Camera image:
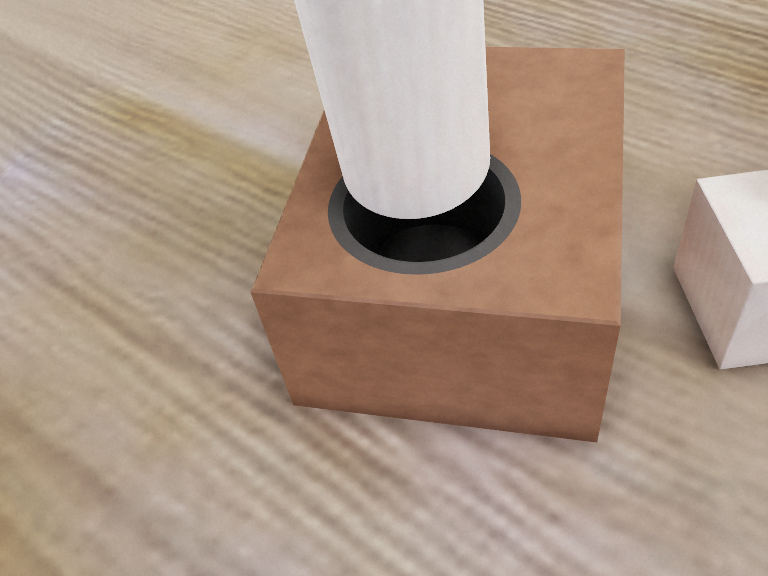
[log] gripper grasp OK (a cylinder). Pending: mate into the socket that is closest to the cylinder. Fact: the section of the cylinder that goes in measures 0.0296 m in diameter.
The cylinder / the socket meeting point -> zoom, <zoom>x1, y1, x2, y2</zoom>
<zoom>170, 0, 600, 430</zoom>
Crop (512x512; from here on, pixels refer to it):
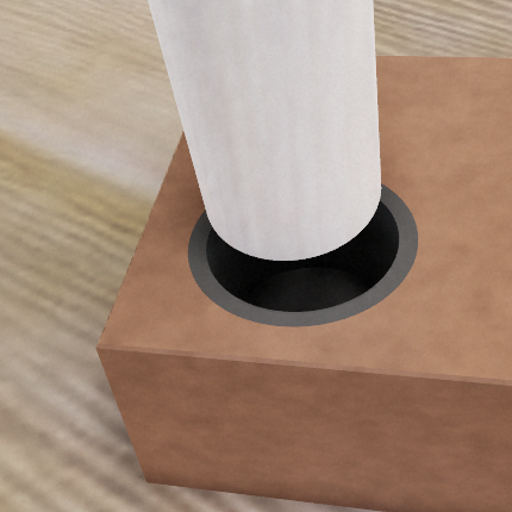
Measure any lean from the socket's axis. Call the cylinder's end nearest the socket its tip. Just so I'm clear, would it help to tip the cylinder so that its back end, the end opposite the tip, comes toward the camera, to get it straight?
No
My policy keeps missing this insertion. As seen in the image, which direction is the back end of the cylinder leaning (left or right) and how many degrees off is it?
Left, 2 degrees
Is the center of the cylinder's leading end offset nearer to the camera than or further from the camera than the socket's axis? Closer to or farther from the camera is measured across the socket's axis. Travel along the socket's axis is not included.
Further
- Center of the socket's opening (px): [301, 240]
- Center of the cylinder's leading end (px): [292, 192]
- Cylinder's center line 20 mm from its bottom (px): [278, 101]
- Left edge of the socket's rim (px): [206, 250]
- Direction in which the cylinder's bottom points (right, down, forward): [0.14, 0.55, 0.82]
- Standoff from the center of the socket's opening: 4.4 mm
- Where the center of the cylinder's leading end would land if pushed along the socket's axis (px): [294, 212]
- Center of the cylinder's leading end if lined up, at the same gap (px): [299, 220]
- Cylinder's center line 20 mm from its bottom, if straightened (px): [281, 91]
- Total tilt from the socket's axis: 6°
